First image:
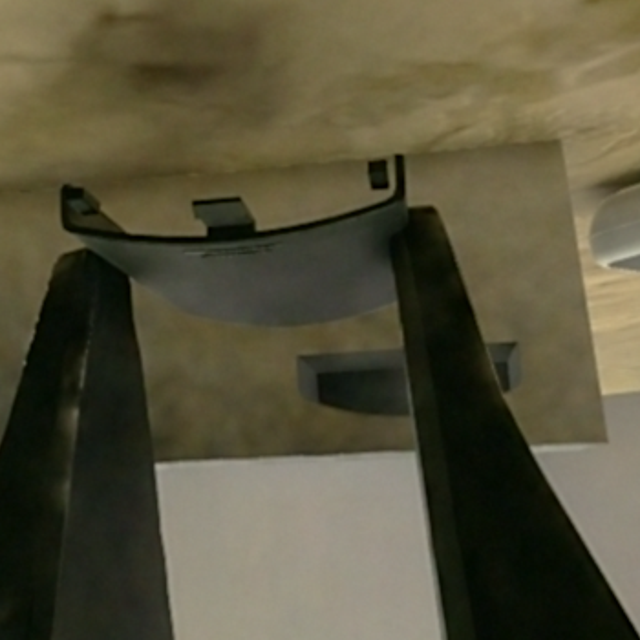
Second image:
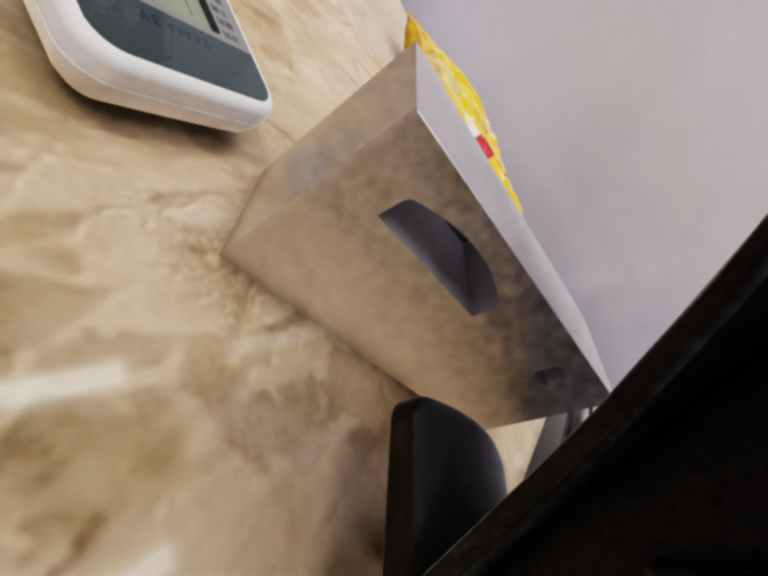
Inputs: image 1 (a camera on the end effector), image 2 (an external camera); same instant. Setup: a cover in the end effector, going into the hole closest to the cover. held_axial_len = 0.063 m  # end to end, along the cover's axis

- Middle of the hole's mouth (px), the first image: (408, 381)
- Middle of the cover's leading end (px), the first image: (296, 303)
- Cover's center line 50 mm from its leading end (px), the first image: (239, 222)
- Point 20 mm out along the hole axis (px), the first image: (403, 369)
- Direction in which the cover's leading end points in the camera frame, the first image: [0.16, 0.32, 0.93]
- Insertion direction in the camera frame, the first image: [0.18, 0.32, 0.93]
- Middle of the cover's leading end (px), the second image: (459, 421)
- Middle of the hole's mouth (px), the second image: (453, 262)
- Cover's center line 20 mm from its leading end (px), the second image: (467, 526)
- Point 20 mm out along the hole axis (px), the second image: (461, 330)
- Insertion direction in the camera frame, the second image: [0.05, -0.74, 0.67]
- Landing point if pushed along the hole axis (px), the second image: (449, 312)
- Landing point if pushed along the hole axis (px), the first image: (319, 331)
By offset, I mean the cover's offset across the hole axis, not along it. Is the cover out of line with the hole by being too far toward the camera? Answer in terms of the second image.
No
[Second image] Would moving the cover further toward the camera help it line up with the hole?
Yes
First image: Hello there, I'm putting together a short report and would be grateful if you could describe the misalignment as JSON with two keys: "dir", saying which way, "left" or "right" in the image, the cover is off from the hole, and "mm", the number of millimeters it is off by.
{"dir": "left", "mm": 16.7}
